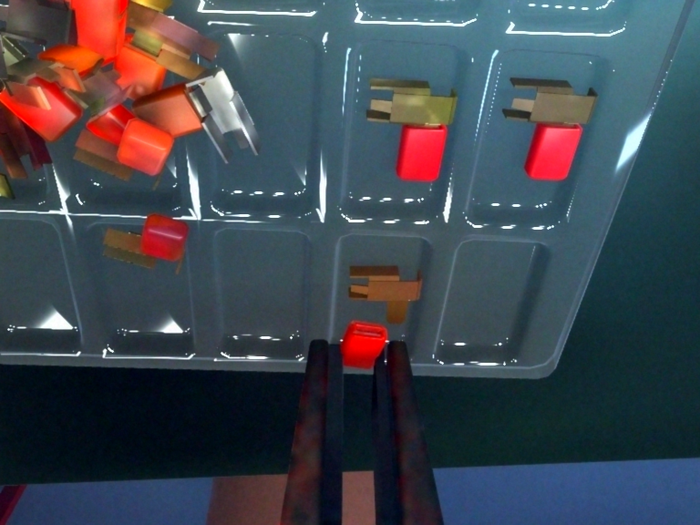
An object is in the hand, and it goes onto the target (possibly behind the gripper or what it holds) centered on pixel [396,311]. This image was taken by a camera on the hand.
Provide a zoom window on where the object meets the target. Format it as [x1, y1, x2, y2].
[260, 210, 420, 370]
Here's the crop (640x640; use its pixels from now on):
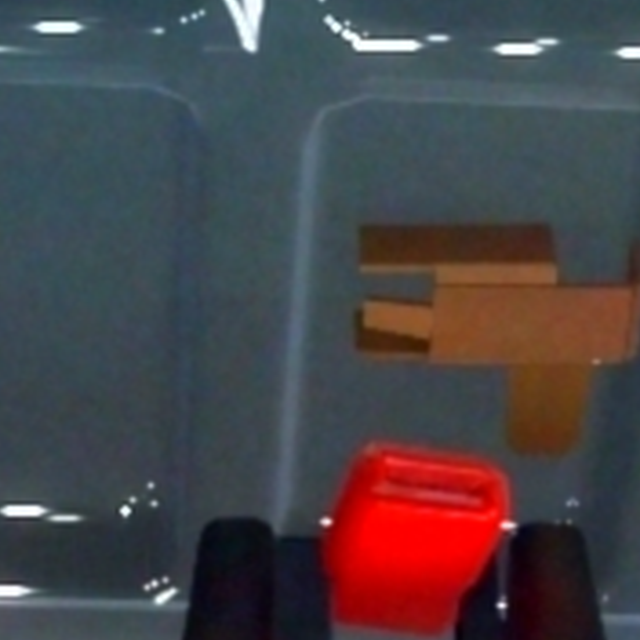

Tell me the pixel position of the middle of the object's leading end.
(405, 509)

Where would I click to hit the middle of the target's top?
(546, 405)

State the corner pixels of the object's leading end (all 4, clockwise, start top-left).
(357, 435), (508, 458), (450, 578), (307, 557)

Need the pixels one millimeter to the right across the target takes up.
17.8

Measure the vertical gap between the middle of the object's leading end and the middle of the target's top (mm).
10.2 mm

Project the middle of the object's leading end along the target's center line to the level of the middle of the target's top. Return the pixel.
(395, 381)

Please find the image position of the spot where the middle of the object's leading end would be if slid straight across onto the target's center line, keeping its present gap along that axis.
(564, 533)

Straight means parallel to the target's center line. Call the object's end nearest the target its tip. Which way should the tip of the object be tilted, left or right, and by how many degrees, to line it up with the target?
Left, 3 degrees

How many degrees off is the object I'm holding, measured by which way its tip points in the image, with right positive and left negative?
3°

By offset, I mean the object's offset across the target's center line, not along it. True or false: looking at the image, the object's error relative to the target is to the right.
False

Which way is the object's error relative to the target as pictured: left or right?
Left

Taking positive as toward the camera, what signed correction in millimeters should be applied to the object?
-3.0 mm

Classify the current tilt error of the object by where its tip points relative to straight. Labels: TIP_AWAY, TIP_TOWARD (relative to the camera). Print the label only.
TIP_TOWARD

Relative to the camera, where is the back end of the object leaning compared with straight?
Away from the camera

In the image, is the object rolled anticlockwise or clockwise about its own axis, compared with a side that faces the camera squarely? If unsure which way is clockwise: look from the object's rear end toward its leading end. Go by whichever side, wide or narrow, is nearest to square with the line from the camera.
clockwise

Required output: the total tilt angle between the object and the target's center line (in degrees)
11°
